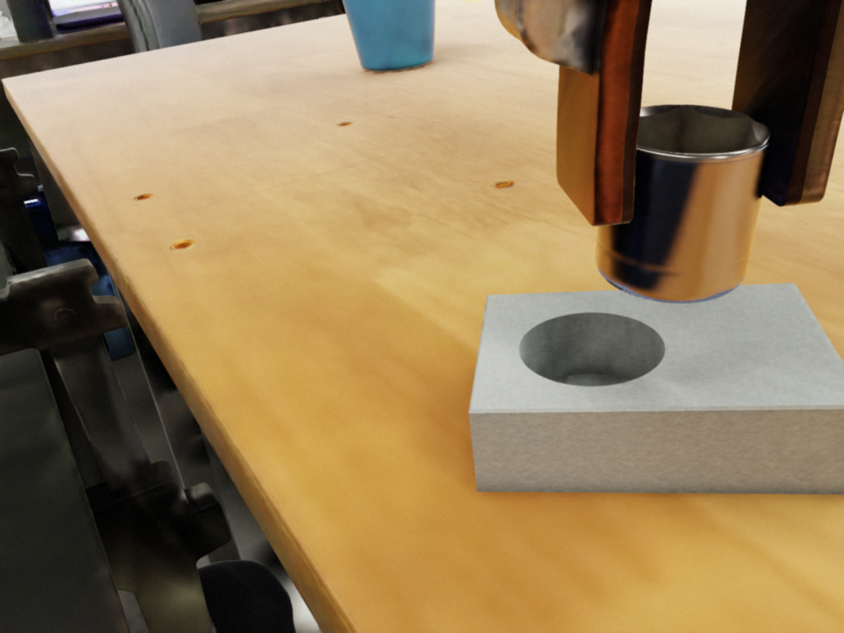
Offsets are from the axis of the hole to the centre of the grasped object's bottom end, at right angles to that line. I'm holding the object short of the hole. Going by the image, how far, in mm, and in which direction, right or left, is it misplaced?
14.7 mm, right
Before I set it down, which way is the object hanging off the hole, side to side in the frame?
Right
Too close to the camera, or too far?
Too close.
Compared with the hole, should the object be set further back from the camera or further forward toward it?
Further back
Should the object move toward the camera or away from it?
away
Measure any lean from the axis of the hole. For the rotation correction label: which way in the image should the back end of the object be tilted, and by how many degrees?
Left, 5°
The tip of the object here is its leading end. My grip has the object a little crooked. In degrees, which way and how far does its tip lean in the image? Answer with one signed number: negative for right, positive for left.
5°
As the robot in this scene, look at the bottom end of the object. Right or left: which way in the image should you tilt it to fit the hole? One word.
right
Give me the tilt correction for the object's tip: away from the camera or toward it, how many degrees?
Toward the camera, 3°
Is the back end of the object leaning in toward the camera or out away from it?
toward
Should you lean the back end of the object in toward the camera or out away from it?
away
